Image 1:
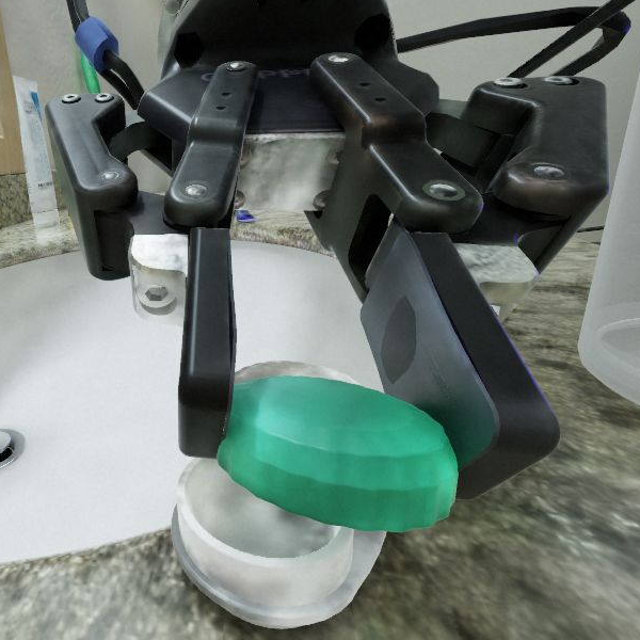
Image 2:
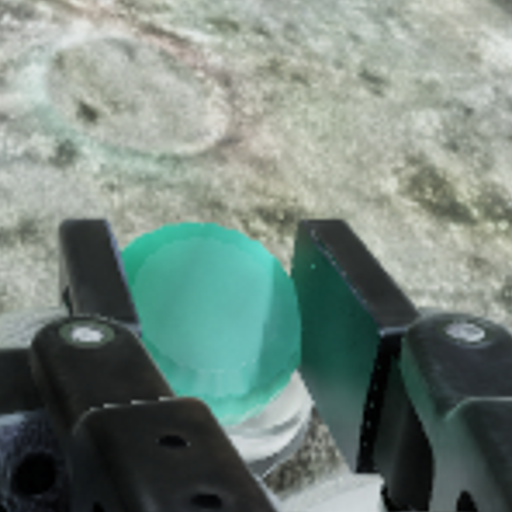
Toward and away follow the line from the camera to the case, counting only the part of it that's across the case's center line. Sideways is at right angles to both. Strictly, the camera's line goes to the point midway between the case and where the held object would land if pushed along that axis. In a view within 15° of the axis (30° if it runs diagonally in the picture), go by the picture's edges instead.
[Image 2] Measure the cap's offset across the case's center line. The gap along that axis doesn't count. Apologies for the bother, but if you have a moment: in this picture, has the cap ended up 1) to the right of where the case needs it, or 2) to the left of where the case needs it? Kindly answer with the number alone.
2
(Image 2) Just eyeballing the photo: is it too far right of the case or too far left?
It's too far left.
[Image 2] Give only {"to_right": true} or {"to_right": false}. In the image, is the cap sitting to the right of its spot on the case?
{"to_right": false}
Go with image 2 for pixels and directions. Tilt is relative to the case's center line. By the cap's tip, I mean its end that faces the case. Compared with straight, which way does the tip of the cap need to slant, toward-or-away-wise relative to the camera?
Toward the camera
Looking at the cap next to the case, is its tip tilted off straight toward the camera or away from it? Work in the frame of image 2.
Its tip is tilted off away from the camera.
